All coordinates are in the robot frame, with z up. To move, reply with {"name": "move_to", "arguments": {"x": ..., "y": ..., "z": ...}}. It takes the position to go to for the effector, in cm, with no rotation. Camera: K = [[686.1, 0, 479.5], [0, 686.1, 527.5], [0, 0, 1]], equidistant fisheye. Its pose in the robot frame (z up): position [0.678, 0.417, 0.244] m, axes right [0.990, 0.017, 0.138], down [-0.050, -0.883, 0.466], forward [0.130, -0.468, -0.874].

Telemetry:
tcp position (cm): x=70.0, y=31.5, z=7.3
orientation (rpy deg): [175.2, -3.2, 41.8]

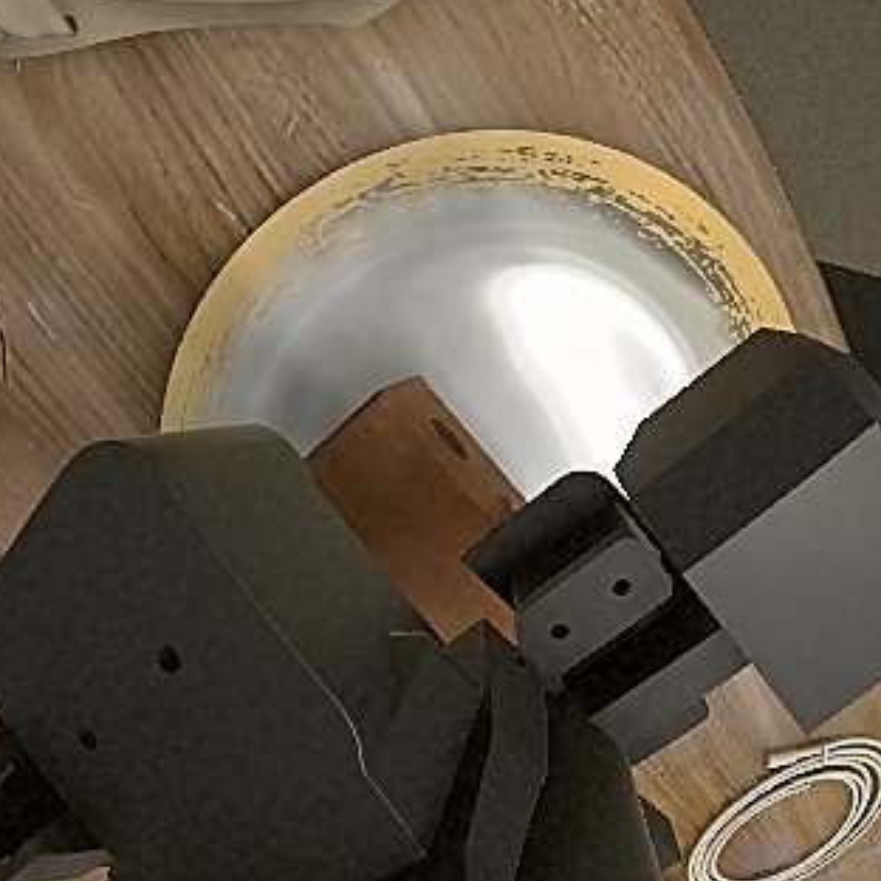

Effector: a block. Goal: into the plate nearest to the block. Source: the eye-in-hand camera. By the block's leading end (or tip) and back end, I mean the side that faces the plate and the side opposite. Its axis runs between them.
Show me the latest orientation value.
[175.2, -3.2, 41.8]
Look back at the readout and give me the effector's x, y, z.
x=70.0, y=31.5, z=7.3
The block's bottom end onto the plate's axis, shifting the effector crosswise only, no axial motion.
{"name": "move_to", "arguments": {"x": 71.4, "y": 31.3, "z": 7.3}}
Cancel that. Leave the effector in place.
{"name": "move_to", "arguments": {"x": 70.0, "y": 31.5, "z": 7.3}}
